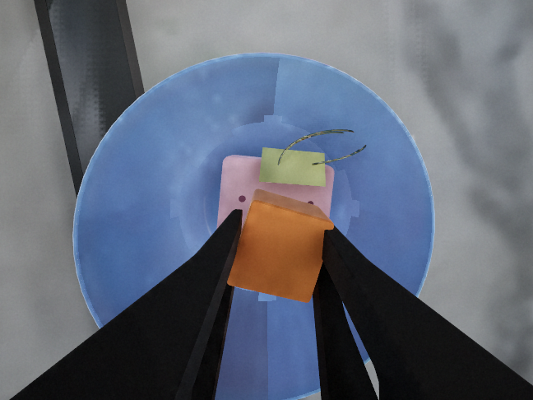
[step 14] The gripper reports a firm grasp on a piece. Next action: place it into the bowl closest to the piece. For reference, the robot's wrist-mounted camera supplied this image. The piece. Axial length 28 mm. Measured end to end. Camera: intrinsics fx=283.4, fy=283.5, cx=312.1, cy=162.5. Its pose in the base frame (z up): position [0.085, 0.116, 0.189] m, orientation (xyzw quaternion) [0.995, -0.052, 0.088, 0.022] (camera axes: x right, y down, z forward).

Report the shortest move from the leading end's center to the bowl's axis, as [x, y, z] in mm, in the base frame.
[-1.7, -1.9, 0.0]
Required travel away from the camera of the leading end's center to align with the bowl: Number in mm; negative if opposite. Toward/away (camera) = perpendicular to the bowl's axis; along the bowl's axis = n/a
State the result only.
+2
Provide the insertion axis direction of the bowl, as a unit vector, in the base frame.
[0.00, 0.00, -1.00]
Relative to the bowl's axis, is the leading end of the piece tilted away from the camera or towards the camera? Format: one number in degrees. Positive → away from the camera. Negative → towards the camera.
-1
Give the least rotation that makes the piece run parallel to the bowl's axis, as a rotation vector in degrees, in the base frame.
[-1, 1, 0]
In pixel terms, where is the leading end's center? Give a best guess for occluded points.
(277, 229)
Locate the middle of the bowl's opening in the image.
(274, 232)
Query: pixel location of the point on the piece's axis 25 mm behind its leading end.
(281, 251)
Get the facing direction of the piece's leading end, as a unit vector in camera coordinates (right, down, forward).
[-0.17, -0.05, 0.98]
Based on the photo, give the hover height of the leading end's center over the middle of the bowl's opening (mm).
2 mm
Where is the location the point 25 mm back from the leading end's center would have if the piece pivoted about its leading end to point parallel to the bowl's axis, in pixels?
(282, 249)
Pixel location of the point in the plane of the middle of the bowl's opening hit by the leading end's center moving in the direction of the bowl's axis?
(277, 227)
